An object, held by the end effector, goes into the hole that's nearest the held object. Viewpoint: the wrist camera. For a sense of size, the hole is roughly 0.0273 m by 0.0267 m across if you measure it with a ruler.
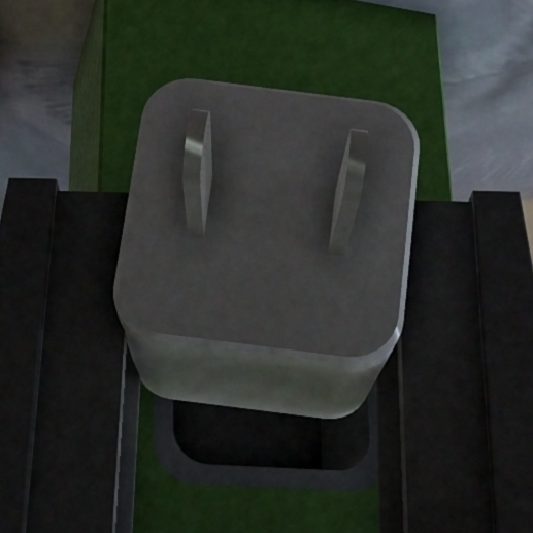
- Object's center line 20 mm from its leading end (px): [267, 243]

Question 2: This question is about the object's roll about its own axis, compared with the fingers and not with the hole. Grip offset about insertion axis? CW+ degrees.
+6°

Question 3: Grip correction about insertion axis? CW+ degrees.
-6°

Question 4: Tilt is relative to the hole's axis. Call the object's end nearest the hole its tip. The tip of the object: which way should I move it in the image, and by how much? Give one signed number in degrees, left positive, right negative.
14°

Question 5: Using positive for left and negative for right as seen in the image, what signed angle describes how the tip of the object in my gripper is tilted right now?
-14°
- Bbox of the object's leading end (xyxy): [130, 179, 387, 424]
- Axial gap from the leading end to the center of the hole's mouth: 25.9 mm
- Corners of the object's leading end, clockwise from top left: [163, 179], [387, 207], [365, 424], [130, 395]
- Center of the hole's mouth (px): [272, 370]
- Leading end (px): [261, 298]
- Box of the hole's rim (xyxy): [172, 271, 371, 472]

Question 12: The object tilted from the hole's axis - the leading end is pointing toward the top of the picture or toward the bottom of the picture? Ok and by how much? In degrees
6° up

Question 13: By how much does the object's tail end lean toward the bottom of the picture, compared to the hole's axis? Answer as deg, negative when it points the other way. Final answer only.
6

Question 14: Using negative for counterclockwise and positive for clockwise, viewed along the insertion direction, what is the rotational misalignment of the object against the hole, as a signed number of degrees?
+7°

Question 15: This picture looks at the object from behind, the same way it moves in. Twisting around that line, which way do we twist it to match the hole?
Counterclockwise.
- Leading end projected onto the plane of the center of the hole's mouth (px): [209, 368]
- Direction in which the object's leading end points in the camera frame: [-0.03, 0.28, 0.96]
